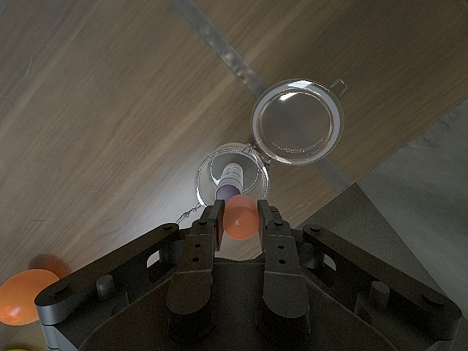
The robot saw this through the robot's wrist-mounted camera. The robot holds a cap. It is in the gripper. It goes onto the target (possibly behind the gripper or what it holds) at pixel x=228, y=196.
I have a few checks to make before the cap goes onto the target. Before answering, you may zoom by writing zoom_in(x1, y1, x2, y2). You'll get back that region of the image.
zoom_in(190, 180, 290, 280)
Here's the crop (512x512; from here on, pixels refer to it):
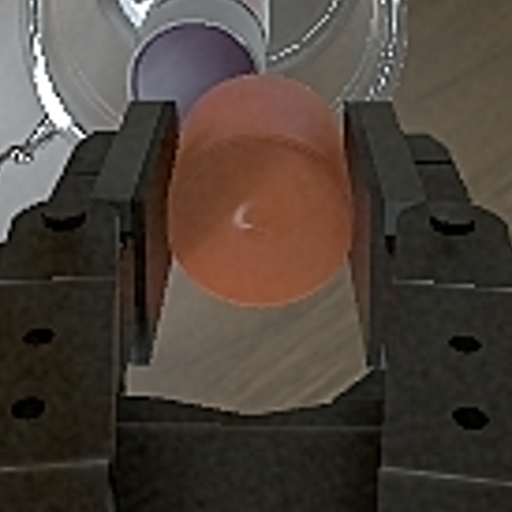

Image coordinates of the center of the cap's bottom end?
(261, 151)

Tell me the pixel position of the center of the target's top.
(194, 84)

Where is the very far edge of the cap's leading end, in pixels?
(252, 226)

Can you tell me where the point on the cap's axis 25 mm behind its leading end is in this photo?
(259, 226)

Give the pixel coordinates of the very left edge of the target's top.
(125, 76)

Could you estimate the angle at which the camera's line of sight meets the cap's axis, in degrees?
24°

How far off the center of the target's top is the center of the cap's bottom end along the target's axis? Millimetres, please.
18.8 mm

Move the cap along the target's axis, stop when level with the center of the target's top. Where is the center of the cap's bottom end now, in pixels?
(262, 109)

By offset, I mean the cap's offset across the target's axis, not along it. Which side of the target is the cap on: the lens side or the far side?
the far side

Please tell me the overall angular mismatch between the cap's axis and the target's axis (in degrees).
0°
